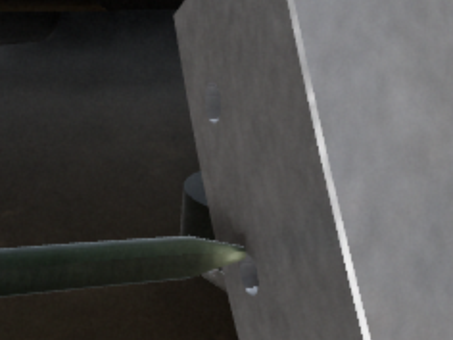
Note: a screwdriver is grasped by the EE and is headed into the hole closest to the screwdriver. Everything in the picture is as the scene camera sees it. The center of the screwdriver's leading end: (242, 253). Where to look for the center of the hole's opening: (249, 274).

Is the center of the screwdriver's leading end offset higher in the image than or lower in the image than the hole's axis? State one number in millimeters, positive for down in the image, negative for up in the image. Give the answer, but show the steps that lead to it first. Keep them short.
Leading end at (242, 253), hole at (249, 274)
Gap along the axis ≈ 2.8 mm
Pushed straight in, it lands at (259, 250)
Its miss has a component of 21.8 px up in the image
Scale that way ≈ 6.61 px/mm
Offset = 21.8 / 6.61 = 3.3 mm
Final answer: -3.3
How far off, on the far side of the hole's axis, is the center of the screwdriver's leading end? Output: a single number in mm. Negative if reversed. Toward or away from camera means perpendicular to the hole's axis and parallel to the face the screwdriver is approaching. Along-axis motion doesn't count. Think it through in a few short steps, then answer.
Leading end at (242, 253), hole at (249, 274)
Gap along the axis ≈ 2.8 mm
Pushed straight in, it lands at (259, 250)
Its miss has a component of 14.8 px closer to the camera
Scale that way ≈ 2.72 px/mm
Offset = 14.8 / 2.72 = 5.4 mm
Final answer: -5.4
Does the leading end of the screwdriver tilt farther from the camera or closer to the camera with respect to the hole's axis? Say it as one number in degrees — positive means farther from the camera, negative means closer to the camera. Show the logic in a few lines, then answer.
If it were straight, the screwdriver would be seen about 66° from end-on
It's seen about 59° from end-on
Its rear end leans 66 - 59 = 7° closer to the camera, so its leading end points farther from the camera
Final answer: 7
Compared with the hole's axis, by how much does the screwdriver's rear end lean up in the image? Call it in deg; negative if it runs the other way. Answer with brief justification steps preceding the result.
Leading end at (242, 253)
30 mm back along its center line: (46, 268)
If it were straight, that would be at (43, 294)
The difference has a component of 23.3 px up in the image
At about 7.82 px/mm, that's 23.3 / 7.82 = 3.0 mm
Its rear end leans asin(3.0 / 30) = 6° that way, so its leading end points down in the image
Final answer: 6
